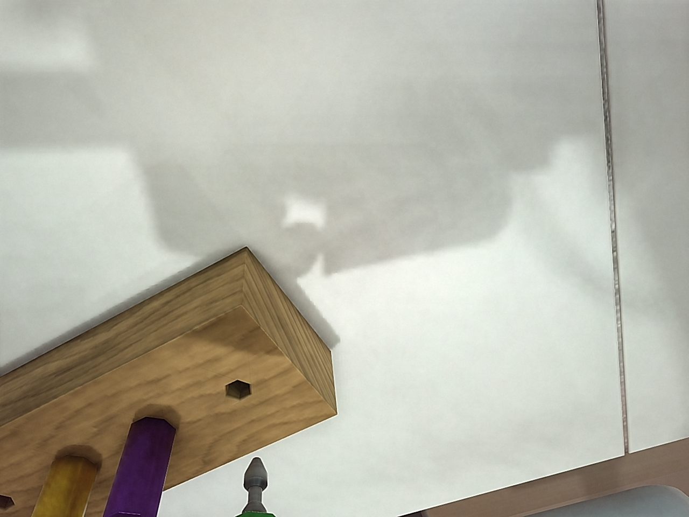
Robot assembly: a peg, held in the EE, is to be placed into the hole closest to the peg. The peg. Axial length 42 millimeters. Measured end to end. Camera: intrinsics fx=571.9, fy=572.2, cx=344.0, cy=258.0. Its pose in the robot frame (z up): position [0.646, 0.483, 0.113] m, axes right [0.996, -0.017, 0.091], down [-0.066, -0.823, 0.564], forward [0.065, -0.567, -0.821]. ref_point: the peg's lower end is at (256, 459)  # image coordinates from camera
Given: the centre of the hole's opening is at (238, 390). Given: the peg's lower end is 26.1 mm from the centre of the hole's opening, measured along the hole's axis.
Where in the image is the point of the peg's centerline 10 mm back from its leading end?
(254, 501)
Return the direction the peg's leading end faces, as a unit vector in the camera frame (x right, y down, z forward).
[-0.10, -0.50, 0.86]
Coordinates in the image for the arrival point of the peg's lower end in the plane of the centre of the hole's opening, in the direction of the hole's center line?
(260, 366)
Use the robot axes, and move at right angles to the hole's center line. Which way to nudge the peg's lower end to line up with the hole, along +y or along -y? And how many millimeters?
7.8 mm -y
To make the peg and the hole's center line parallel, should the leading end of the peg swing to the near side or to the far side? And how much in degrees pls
5° to the near side
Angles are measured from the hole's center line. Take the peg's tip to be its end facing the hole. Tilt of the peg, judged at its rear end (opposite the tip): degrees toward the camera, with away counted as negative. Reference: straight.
5°
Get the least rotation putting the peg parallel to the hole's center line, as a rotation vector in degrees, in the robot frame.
[5, -1, 0]
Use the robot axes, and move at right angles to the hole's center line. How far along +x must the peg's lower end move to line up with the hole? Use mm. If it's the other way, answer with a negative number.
-6.2
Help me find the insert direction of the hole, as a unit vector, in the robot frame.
[0.00, 0.00, -1.00]
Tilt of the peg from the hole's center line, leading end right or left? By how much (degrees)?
0°
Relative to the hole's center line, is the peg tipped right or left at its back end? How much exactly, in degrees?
0°
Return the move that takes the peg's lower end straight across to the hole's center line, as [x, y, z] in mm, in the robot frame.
[-6.2, -7.8, 0.0]
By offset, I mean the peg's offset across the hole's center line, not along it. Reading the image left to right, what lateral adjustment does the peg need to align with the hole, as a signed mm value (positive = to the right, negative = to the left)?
-4.9 mm
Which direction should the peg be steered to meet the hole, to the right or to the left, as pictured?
It should be steered to the left.
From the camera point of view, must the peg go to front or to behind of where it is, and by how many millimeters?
To behind, 8.7 mm
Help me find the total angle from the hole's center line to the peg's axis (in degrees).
5
